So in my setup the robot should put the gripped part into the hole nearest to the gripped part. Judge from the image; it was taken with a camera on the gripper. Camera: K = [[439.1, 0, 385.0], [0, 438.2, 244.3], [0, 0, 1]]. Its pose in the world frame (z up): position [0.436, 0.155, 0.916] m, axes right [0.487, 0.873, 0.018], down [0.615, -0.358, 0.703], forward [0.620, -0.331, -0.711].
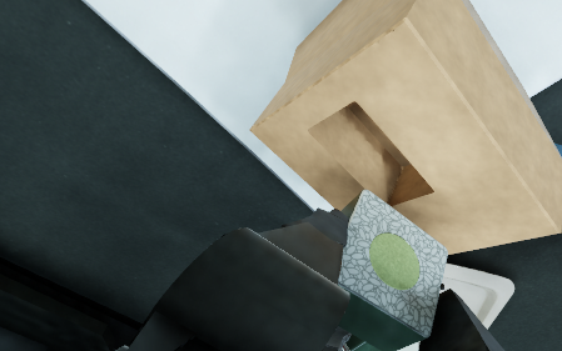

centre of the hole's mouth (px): (371,161)
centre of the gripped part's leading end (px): (391,232)
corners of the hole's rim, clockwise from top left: (306,130), (355,100), (436,191), (384,208)
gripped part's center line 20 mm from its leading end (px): (374,276)
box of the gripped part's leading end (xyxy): [333, 185, 449, 271]
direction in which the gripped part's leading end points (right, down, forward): [0.27, -0.72, 0.64]
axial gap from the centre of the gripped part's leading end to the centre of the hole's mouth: 1.34 cm
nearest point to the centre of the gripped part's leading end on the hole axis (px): (357,190)
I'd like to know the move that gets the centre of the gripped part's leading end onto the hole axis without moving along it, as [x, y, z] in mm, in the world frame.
[-21.1, -0.6, -0.2]
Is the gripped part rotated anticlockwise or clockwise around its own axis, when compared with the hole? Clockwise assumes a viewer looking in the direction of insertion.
anticlockwise
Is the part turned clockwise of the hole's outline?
No.
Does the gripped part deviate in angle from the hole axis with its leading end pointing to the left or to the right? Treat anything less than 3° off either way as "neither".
neither
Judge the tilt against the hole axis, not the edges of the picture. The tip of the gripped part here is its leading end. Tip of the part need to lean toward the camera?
Yes
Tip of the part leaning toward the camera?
No
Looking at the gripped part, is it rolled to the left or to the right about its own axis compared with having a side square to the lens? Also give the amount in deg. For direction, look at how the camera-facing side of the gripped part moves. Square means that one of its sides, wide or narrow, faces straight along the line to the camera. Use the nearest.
right, 23°
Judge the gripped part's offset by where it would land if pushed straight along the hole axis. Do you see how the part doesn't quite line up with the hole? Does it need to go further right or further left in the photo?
It needs to go further left.
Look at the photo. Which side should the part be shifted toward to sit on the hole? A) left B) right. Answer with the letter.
A
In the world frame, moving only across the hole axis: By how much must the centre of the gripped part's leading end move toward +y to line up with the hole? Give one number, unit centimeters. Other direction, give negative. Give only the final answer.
-0.06
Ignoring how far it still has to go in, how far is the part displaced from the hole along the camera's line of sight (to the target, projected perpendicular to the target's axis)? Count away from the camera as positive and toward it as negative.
+14.0 mm
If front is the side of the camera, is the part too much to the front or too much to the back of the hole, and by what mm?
Too much to the back, 14.0 mm.
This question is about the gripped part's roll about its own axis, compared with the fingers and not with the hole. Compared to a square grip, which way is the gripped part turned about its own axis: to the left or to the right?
left
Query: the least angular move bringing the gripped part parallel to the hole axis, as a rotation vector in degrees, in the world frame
[7, 4, 2]
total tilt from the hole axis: 8°
